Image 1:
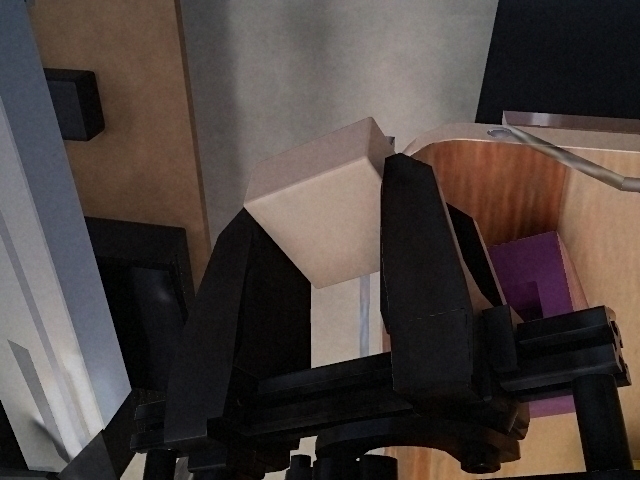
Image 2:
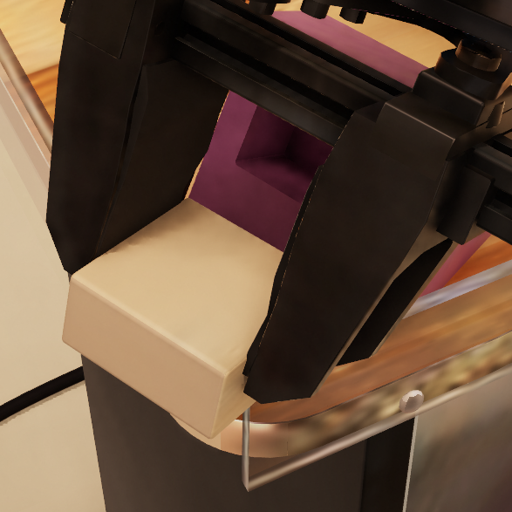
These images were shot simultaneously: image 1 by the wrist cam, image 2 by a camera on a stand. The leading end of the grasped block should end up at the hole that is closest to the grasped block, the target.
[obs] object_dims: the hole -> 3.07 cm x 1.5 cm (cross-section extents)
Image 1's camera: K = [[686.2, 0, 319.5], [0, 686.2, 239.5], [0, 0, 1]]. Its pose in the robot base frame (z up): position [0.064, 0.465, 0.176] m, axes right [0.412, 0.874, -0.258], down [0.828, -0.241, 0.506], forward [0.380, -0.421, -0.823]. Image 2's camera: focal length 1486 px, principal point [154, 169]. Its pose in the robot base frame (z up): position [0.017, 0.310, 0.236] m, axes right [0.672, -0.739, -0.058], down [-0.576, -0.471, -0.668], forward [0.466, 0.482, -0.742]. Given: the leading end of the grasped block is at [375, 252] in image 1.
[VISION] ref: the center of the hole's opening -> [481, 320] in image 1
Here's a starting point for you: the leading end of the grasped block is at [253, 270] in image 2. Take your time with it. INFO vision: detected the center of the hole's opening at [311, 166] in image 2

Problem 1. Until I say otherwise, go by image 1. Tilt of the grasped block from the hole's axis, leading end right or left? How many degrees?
Right, 4°
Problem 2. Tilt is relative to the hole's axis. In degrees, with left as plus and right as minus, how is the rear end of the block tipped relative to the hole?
+4°
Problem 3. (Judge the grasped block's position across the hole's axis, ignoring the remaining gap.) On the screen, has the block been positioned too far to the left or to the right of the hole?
It has been positioned too far to the left.
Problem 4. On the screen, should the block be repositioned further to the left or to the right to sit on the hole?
It should be repositioned further to the right.
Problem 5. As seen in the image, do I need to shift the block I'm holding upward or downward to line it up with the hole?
downward
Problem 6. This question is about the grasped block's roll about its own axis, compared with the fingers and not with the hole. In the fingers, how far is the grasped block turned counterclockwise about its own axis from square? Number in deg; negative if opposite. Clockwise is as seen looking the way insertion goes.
1
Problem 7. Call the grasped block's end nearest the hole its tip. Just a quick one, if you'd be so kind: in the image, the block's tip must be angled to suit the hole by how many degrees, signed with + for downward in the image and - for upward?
-17°
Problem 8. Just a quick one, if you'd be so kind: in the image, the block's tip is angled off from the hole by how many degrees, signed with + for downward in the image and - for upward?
+17°
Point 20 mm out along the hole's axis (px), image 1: [455, 294]
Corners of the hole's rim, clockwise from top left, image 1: [422, 305], [536, 280], [547, 336], [428, 359]
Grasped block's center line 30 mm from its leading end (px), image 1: [306, 163]
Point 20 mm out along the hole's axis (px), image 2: [254, 176]
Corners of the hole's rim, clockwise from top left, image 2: [261, 93], [394, 168], [363, 241], [234, 163]
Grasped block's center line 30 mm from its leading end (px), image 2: [141, 354]
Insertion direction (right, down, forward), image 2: [0.58, -0.09, 0.81]
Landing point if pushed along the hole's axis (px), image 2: [352, 243]
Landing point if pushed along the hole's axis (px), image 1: [428, 299]
